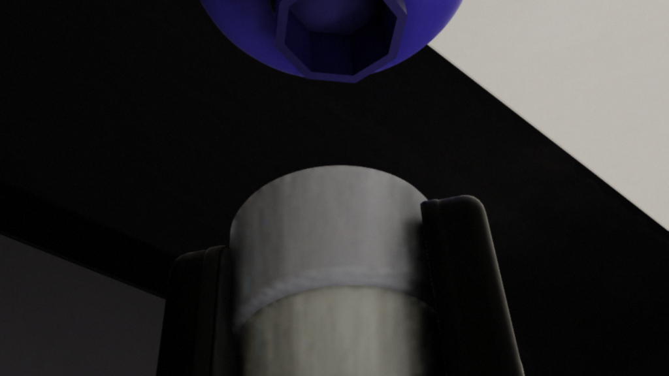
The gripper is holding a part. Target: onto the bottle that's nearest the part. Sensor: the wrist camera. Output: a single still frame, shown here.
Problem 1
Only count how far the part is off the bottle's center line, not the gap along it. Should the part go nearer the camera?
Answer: Yes
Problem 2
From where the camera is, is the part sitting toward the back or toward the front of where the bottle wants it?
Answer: back
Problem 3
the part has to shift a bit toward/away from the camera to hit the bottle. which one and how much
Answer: toward, 6 mm
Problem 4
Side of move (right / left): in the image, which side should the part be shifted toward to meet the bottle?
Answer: Right
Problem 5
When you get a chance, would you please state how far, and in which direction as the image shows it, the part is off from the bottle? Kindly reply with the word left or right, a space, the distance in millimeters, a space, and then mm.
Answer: left 3 mm
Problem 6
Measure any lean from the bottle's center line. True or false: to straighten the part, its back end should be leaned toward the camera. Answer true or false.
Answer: true
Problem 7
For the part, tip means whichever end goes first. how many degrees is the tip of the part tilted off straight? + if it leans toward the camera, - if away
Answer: +3°
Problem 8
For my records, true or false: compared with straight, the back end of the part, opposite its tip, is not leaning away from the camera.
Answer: False
